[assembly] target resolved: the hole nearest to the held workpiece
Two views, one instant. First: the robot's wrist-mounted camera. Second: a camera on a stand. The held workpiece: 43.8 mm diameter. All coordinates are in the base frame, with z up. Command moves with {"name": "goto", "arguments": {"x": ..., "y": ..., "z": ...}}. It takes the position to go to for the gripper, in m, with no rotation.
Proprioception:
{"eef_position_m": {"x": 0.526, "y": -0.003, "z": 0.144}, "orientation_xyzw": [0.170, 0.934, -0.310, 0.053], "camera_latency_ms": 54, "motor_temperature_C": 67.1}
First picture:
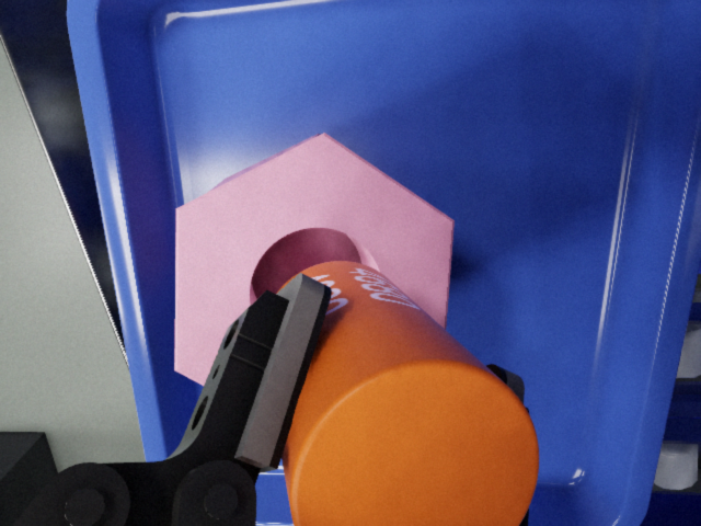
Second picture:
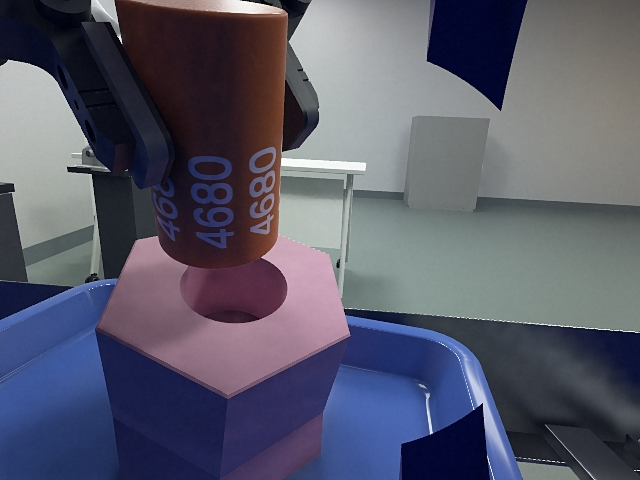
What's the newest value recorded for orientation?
[0.170, 0.934, -0.310, 0.053]
